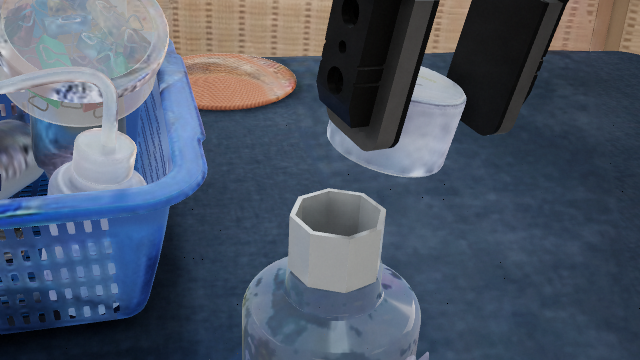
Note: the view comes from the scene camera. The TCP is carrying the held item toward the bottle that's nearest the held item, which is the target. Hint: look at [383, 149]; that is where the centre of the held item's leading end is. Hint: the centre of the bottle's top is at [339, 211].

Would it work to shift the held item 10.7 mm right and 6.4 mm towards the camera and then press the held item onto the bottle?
No. That move goes the wrong way. Swing the held item's top 10.8° left and 3.0° towards the camera, pivoting on its lower end. Move the held item 10.7 mm left and 6.4 mm towards the camera. Then push it straight on.

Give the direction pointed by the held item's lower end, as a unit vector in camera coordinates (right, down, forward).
[-0.24, 0.86, 0.44]

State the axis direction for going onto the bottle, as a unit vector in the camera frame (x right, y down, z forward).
[-0.05, 0.87, 0.49]

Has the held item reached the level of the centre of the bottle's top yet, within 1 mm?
No

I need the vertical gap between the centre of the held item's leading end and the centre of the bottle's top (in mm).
17.4 mm

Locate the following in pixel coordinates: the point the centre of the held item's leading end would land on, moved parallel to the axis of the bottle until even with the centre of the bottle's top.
[377, 203]
